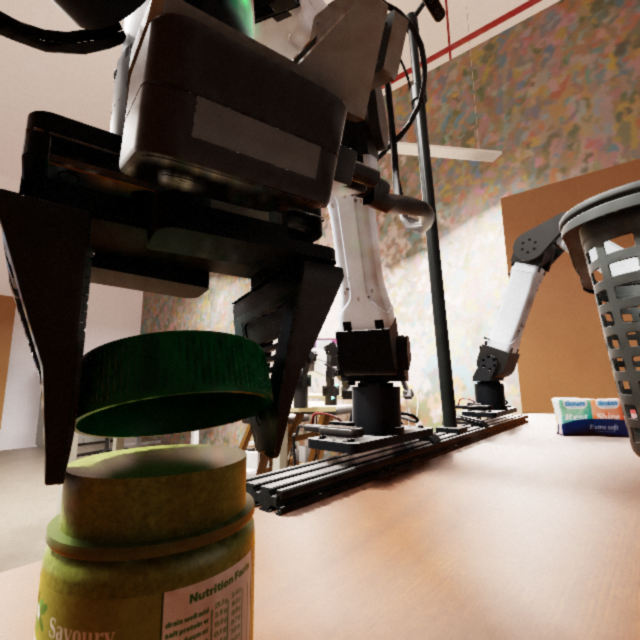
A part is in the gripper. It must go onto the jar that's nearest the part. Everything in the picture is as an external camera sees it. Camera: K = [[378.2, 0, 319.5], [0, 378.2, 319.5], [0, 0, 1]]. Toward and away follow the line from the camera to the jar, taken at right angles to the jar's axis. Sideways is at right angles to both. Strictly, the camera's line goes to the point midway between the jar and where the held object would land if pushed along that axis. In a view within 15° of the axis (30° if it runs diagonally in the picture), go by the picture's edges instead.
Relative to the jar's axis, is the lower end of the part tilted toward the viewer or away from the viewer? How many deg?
toward, 16.1 degrees
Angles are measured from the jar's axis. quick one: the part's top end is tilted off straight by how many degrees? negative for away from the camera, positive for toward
-16.1°
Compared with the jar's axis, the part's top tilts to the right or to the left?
left
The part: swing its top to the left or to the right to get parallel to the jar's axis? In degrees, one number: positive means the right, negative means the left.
4.8
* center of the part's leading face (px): [180, 417]
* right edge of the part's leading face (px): [271, 406]
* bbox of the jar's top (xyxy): [64, 444, 246, 477]
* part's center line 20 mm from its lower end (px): [178, 364]
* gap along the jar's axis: 14.3 mm
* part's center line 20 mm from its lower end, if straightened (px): [183, 361]
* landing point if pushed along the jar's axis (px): [178, 459]
